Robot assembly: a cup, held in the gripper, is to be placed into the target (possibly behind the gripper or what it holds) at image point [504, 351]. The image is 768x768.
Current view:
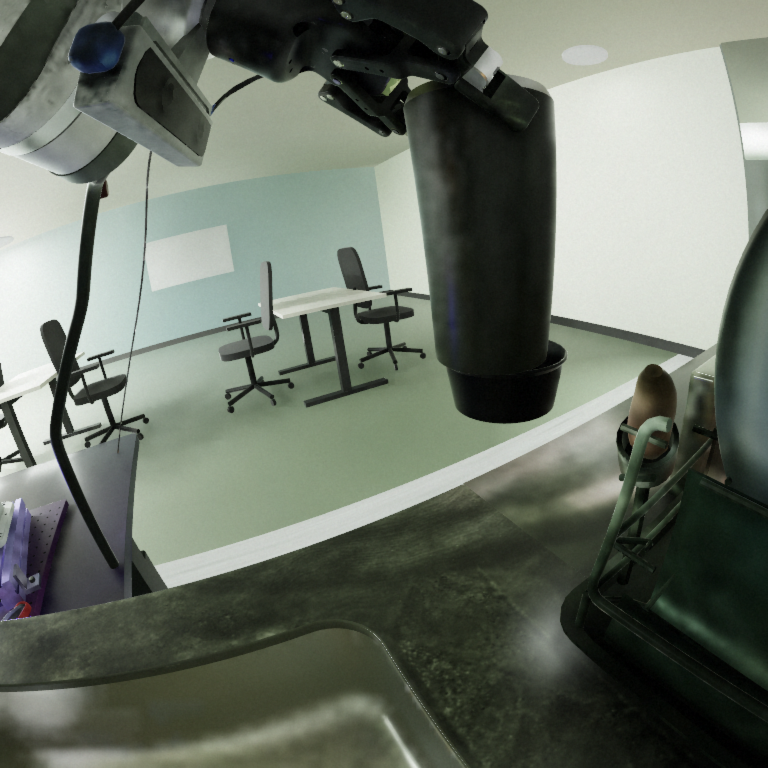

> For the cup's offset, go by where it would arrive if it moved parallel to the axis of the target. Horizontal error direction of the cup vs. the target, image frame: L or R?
L
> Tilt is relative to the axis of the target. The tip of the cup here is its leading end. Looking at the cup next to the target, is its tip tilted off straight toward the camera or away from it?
Its tip is tilted off away from the camera.
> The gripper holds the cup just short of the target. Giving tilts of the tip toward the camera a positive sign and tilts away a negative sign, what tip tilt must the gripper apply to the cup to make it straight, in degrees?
+3°
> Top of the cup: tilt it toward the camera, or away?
Away
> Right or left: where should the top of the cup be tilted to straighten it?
left
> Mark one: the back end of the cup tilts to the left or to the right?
right
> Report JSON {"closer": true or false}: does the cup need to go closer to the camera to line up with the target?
{"closer": false}
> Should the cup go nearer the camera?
No
